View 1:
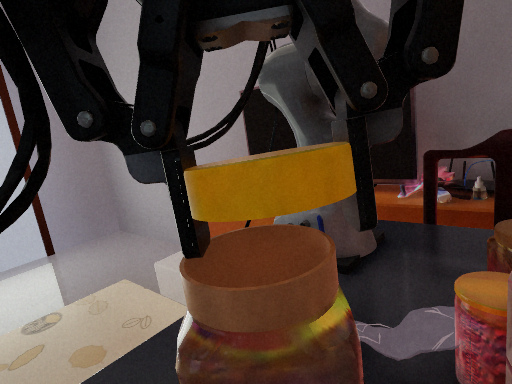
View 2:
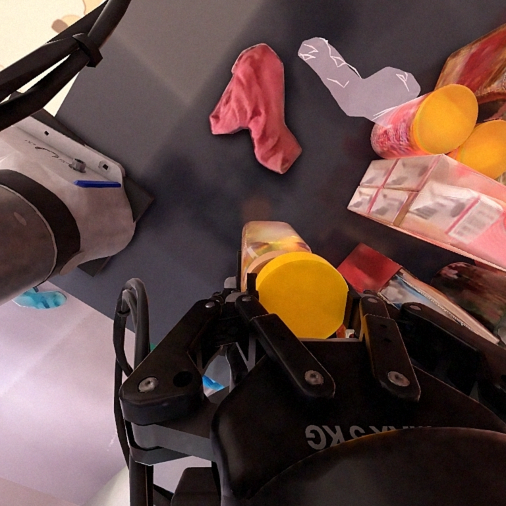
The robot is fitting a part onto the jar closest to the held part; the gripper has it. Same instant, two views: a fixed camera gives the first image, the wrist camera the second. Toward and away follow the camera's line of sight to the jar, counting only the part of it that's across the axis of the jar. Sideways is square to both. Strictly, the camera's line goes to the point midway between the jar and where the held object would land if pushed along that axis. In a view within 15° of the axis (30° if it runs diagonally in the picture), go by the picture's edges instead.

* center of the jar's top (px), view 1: (256, 249)
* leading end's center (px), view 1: (272, 198)
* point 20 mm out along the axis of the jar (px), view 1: (248, 194)
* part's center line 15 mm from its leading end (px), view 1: (265, 157)
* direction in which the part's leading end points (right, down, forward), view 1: [0.17, 0.98, 0.14]
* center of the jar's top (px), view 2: (280, 290)
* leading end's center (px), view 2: (296, 293)
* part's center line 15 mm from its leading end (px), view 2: (301, 305)
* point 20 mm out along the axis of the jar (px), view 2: (285, 305)
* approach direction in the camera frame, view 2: [-0.04, -0.34, 0.94]
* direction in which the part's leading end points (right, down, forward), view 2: [-0.01, -0.28, 0.96]
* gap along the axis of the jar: 1.60 cm
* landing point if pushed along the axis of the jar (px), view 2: (291, 282)
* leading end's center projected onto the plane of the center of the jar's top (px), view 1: (277, 240)
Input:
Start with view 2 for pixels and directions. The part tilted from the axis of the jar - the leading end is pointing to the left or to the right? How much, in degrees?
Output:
right, 0.1 degrees
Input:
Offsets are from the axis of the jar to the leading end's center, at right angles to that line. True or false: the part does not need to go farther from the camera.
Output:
False
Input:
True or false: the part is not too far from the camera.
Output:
True
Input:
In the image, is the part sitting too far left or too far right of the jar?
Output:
Right
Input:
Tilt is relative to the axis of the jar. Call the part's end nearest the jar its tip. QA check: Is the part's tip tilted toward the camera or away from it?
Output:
The tip is tilted 4.0° away from the camera.
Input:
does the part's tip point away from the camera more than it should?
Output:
yes
